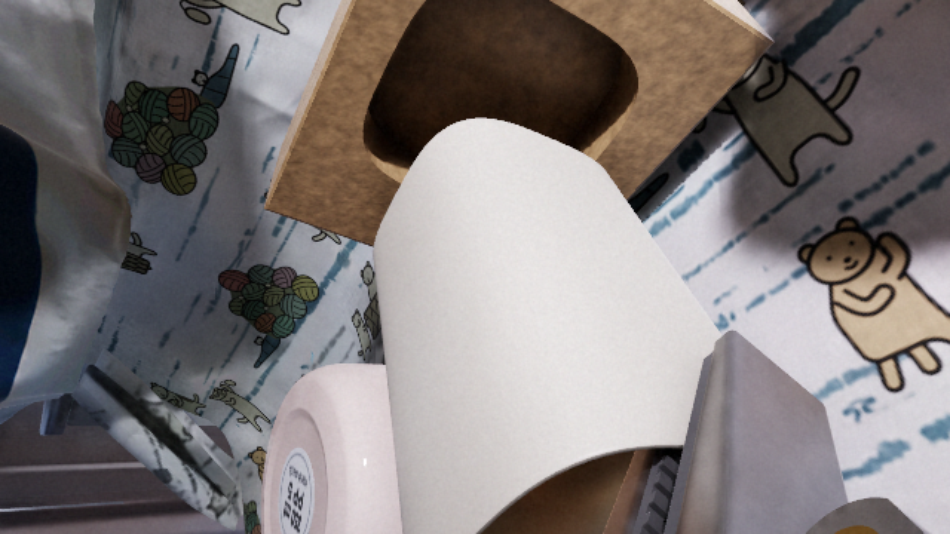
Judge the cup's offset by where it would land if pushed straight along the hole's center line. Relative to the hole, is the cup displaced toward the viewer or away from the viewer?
Away from the viewer

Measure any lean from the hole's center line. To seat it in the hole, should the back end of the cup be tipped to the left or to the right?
left

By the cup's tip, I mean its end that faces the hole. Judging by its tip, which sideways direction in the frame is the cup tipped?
Left

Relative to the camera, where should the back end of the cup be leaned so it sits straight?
Away from the camera

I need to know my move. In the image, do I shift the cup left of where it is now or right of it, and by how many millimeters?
Right of it, 6 mm

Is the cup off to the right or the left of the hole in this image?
The left
